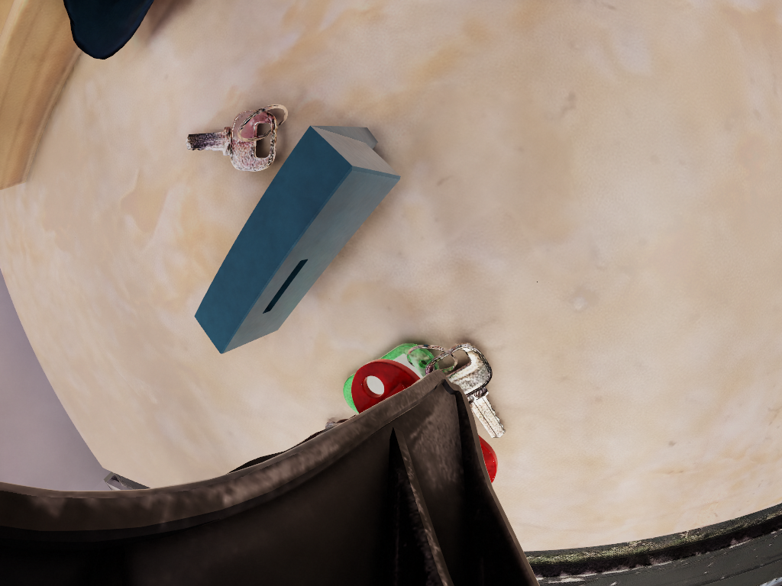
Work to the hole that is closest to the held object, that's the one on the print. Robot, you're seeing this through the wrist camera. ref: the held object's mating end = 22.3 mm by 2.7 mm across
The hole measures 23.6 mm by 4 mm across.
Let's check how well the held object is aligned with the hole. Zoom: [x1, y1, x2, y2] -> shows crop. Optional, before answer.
[210, 170, 430, 390]
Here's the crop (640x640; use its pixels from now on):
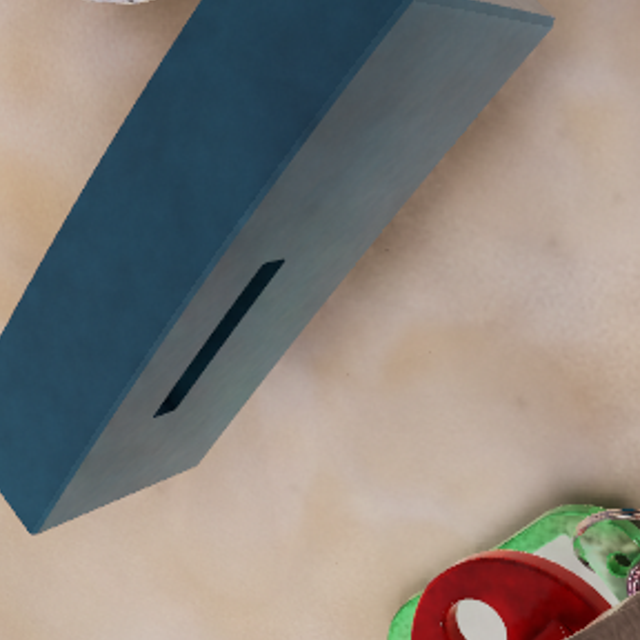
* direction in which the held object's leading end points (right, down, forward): [-0.71, -0.68, 0.19]
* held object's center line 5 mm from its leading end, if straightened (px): [469, 618]
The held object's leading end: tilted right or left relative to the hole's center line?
left
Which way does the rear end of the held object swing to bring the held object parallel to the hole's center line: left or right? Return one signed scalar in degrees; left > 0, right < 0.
3
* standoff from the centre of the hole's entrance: 33 mm
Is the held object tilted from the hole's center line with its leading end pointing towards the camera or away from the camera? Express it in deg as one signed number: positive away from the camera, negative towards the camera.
4
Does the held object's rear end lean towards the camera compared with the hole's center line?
yes
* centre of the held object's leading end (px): [434, 579]
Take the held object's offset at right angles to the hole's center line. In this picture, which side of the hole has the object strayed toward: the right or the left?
It has strayed toward the right.
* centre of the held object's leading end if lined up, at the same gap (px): [425, 587]
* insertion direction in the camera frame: [-0.67, -0.73, 0.14]
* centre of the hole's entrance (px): [215, 341]
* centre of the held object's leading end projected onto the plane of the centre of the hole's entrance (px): [219, 328]
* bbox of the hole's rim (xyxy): [151, 258, 287, 418]
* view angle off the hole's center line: 71°
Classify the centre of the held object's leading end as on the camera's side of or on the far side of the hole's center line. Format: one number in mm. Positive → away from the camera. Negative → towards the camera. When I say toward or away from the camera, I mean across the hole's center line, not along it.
-2
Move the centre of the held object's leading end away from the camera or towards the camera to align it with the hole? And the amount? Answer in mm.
away, 2 mm
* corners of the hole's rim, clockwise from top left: [263, 263], [287, 258], [175, 410], [151, 418]
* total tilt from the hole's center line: 5°
